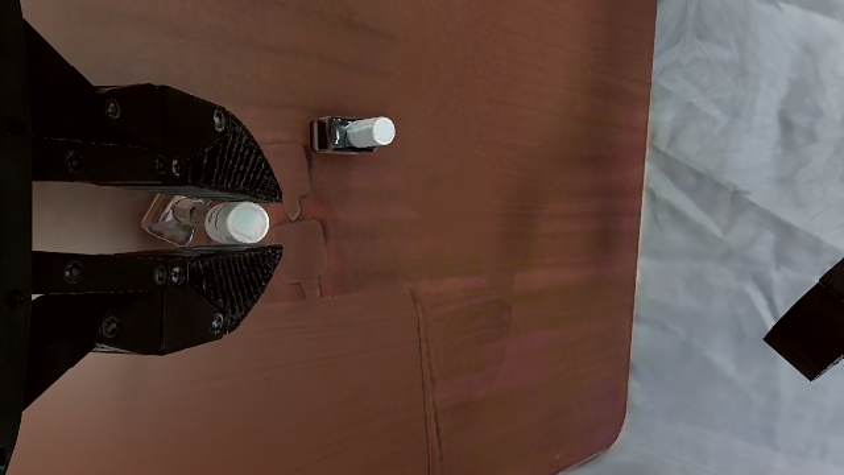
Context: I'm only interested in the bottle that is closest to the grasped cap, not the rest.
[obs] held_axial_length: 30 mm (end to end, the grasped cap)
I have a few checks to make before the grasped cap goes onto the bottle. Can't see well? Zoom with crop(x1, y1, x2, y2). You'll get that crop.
crop(150, 160, 290, 300)
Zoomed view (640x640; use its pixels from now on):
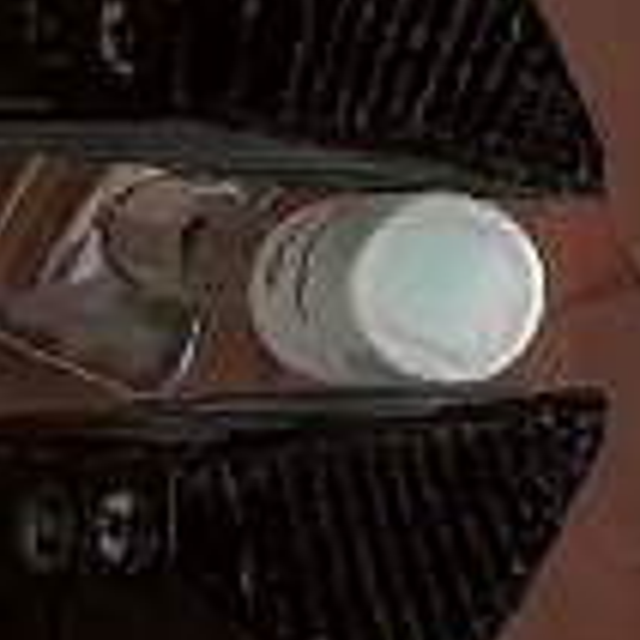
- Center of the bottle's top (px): [225, 249]
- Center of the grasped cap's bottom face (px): [344, 292]
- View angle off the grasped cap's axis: 15°
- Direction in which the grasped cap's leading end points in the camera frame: [-0.60, -0.02, 0.80]
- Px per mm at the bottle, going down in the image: 9.8
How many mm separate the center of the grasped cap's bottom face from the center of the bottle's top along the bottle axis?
Hard to tell when looking along the axis: about 15 to 40 mm. A side view would help.
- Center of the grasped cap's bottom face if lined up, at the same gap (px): [321, 274]
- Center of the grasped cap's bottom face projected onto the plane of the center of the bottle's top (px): [246, 265]
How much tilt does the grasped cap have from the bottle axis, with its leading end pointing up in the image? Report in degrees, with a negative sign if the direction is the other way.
-5
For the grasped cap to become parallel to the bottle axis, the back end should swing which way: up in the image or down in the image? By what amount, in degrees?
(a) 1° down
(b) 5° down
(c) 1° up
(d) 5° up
b
